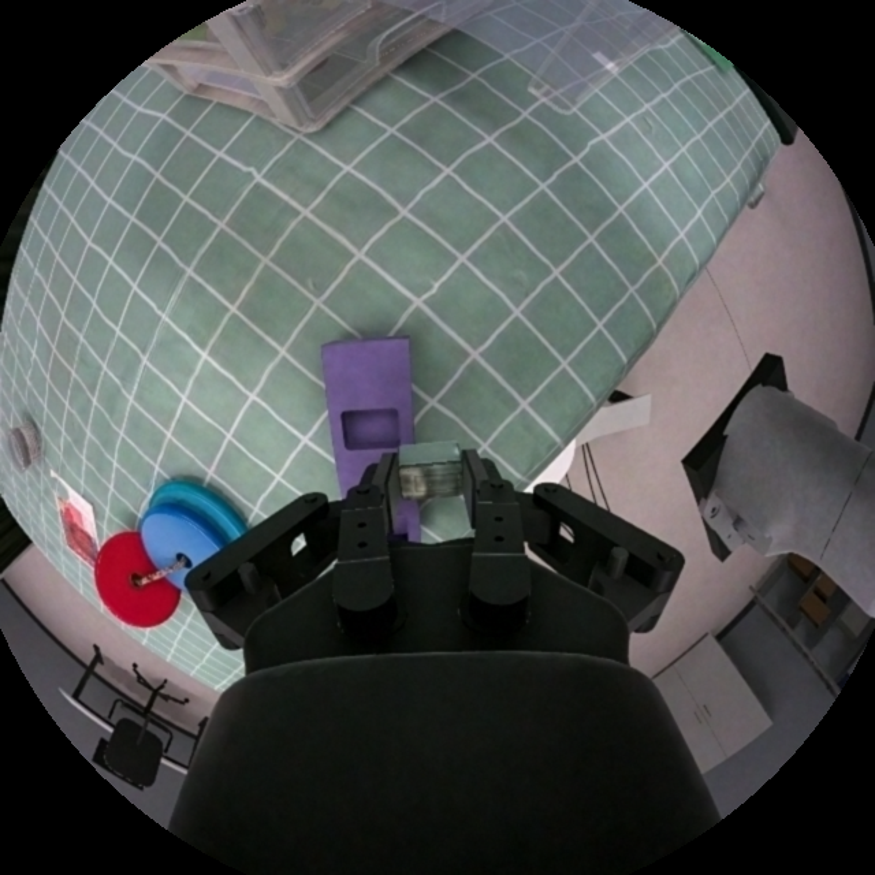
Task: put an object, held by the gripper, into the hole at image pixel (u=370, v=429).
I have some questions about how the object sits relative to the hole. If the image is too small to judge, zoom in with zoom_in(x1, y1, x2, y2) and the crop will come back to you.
zoom_in(260, 300, 560, 600)
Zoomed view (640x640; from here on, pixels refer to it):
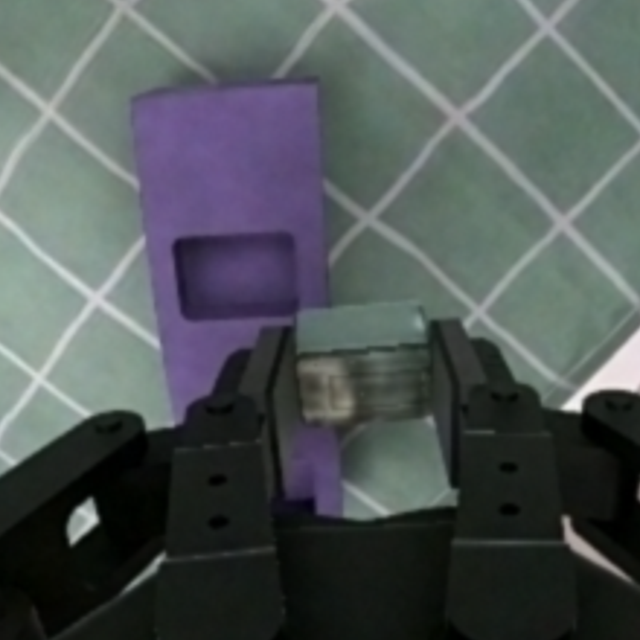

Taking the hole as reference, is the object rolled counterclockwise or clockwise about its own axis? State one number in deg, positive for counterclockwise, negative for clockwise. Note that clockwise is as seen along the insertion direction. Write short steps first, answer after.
Across its leading end, its midline runs from [297, 345] to [422, 335]
Matched to the hole, that would run from [297, 344] to [422, 337]
So it's rolled about 2° counterclockwise
Answer: 2

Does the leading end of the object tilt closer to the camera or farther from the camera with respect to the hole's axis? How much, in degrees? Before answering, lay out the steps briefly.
If it were straight, the object would be seen about 25° from end-on
It's seen about 36° from end-on
Its back end leans 36 - 25 = 11° farther from the camera, so its leading end points closer to the camera
Answer: Closer, 11°

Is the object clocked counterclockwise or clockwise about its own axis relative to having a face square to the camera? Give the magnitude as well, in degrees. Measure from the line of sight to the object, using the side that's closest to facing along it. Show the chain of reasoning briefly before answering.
Across its leading end, its midline runs from [297, 345] to [422, 335]
Square to the camera, that would run from [297, 347] to [422, 334]
So it's rolled about 1° clockwise
Answer: Clockwise, 1°

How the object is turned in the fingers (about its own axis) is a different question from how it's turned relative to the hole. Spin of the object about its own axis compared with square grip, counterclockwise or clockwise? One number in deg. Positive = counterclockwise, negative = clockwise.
1

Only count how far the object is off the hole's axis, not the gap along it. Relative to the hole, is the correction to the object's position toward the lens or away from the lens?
Toward the lens

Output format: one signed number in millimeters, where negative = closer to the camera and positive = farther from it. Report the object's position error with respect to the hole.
6.6

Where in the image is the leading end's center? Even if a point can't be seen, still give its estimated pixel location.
[360, 340]

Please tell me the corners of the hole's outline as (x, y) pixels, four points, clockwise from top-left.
[170, 238], [293, 230], [299, 315], [181, 322]

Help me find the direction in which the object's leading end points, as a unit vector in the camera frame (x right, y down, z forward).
[-0.08, -0.53, 0.84]

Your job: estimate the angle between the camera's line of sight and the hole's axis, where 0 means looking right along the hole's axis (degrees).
21°

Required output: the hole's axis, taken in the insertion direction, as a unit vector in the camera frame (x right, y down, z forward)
[-0.08, -0.36, 0.93]

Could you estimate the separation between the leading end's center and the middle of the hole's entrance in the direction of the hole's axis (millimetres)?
19.9 mm

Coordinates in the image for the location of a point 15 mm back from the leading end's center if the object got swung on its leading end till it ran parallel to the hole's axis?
[364, 368]

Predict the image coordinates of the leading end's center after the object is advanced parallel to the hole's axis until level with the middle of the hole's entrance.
[355, 309]

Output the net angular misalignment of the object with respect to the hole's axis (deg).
11°
